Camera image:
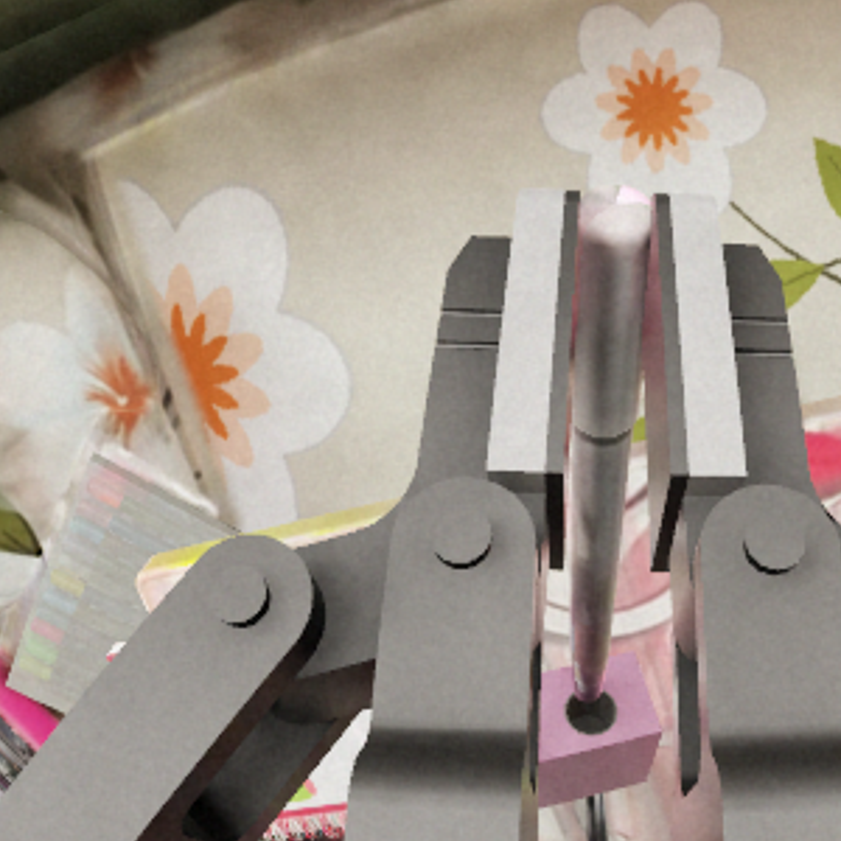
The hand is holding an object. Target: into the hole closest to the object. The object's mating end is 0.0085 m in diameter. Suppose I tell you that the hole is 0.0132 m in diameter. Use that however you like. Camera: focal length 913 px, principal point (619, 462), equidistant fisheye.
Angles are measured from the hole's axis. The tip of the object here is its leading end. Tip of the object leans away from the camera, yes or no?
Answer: Yes
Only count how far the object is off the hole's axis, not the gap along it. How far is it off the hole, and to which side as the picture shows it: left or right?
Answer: 1.6 mm to the left
